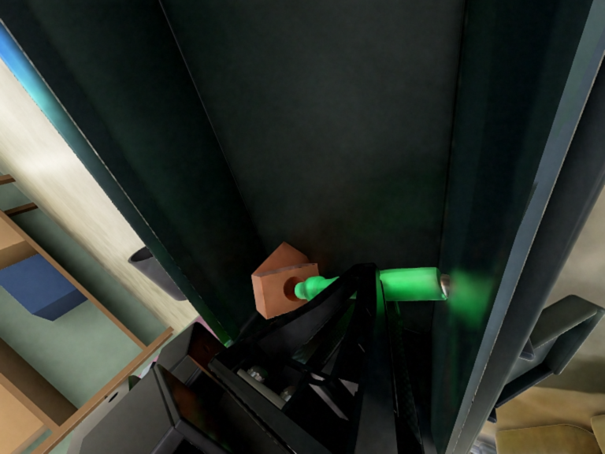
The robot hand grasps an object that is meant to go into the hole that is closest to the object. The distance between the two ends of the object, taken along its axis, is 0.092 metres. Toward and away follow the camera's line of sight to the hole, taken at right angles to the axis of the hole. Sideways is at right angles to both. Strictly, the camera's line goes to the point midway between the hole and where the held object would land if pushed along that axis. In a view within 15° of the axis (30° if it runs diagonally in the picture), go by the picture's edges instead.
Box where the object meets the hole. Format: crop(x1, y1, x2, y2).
crop(240, 240, 340, 340)
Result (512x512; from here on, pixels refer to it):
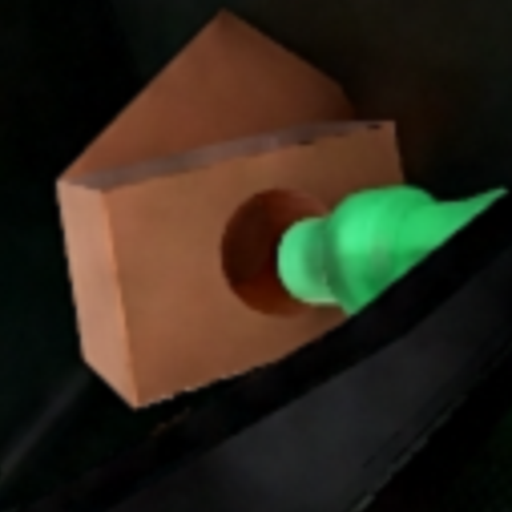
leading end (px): [307, 261]
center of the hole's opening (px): [284, 251]
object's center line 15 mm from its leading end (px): [385, 257]
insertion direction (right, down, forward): [-0.42, 0.17, 0.89]
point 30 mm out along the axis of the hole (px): [376, 278]
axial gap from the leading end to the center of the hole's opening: 11 mm
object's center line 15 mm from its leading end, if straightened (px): [354, 274]
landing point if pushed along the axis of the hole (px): [278, 252]

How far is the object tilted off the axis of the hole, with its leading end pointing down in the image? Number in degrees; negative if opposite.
+12

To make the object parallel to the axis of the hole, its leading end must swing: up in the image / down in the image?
up

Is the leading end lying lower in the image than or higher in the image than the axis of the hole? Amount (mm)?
0 mm

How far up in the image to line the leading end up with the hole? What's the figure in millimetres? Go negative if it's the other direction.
0

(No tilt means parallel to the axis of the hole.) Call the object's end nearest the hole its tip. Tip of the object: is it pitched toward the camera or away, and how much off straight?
Toward, 17°
